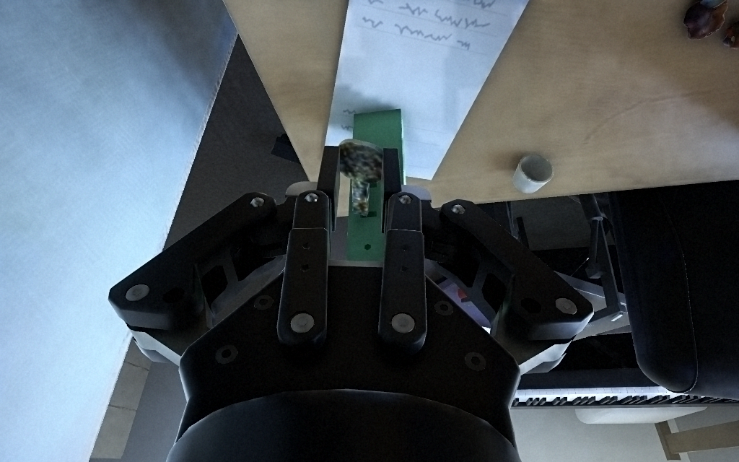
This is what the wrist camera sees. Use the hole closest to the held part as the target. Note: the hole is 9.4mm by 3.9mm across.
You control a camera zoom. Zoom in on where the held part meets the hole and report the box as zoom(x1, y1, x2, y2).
zoom(290, 170, 390, 270)
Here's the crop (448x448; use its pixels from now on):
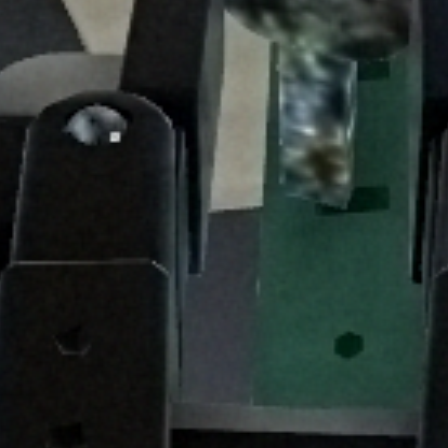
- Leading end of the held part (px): [316, 192]
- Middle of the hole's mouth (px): [351, 200]
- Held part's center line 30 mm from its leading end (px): [319, 35]
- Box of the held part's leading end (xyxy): [280, 174, 352, 209]
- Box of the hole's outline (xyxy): [314, 184, 388, 216]
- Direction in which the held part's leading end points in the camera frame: [-0.03, 0.54, 0.84]
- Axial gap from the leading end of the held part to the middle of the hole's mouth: 2.7 mm
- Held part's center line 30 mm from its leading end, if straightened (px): [267, 38]
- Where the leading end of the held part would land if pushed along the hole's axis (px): [320, 204]
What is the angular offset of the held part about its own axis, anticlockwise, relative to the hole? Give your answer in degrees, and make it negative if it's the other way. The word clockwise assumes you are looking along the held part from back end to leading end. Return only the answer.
-15
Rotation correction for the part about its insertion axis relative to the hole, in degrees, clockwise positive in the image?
-15
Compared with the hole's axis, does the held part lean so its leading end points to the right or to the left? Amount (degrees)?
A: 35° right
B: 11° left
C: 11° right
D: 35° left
B
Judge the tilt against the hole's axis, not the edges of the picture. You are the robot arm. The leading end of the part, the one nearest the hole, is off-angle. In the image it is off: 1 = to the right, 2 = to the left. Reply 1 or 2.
2
